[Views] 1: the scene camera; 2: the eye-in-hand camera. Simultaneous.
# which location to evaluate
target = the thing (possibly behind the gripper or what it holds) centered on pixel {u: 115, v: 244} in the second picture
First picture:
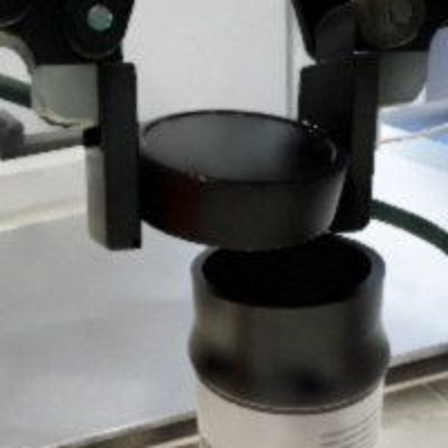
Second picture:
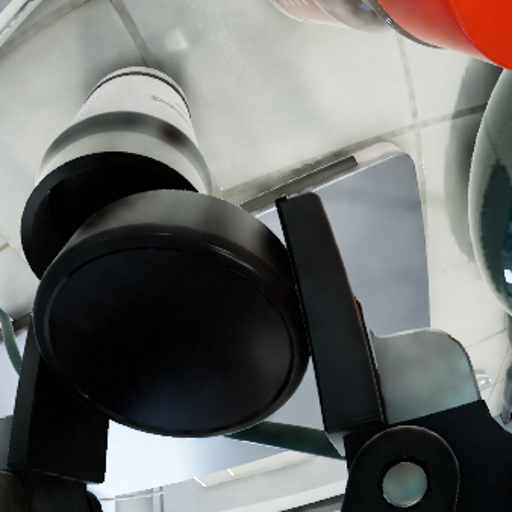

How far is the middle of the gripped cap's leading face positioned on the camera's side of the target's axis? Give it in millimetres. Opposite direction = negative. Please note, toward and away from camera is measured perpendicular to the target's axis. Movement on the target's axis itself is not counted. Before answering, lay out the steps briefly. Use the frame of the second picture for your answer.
The second picture: leading end at [177, 306], target at [115, 244]
The first picture: leading end at [225, 199], target at [282, 263]
Let g be the gap along the axis, d the offset away from the second picture's camera, and s the offset to the right in the second picture
s ≈ 12.4 mm
In the second picture it looks 9.3 mm out along the axis: 0.56 g + 0.82 d - 0.11 s = 9.3
In the first picture it looks 14.5 mm out along the axis: 0.9 g + 0.43 d + 0.04 s = 14.5
Solving: g = 13.9 mm, d = 3.5 mm
Answer: -3.5
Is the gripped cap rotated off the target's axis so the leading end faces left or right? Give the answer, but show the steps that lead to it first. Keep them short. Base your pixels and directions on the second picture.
Leading end at [177, 306]
10 mm back along its center line: [168, 343]
If it were straight, that would be at [179, 348]
The difference has a component of 11.9 px left
At about 6.12 px/mm, that's 11.9 / 6.12 = 1.9 mm
Its back end leans asin(1.9 / 10) = 11° that way, so its leading end points right
Answer: Right
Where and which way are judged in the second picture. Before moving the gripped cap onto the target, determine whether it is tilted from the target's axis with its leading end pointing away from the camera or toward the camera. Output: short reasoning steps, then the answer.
Leading end at [177, 306]
10 mm back along its center line: [168, 343]
If it were straight, that would be at [179, 348]
The difference has a component of 3.0 px toward the camera
At about 4.07 px/mm, that's 3.0 / 4.07 = 0.7 mm
Its back end leans asin(0.7 / 10) = 4° that way, so its leading end points away from the camera
Answer: Away
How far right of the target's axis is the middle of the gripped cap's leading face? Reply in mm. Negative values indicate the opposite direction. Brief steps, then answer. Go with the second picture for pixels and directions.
Leading end at [177, 306], target at [115, 244]
Gap along the axis ≈ 13.9 mm
Pushed straight on, it lands at [174, 261]
Its miss has a component of 60.2 px right
Scale that way ≈ 4.87 px/mm
Offset = 60.2 / 4.87 = 12.4 mm
Answer: 12.4
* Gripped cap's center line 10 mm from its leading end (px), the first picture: [232, 158]
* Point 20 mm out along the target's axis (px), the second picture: [105, 313]
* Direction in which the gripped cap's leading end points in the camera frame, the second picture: [0.15, -0.62, 0.77]
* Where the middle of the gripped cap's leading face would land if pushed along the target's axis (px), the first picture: [228, 255]
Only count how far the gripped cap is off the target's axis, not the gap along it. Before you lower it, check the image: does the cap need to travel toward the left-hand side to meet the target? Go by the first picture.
No
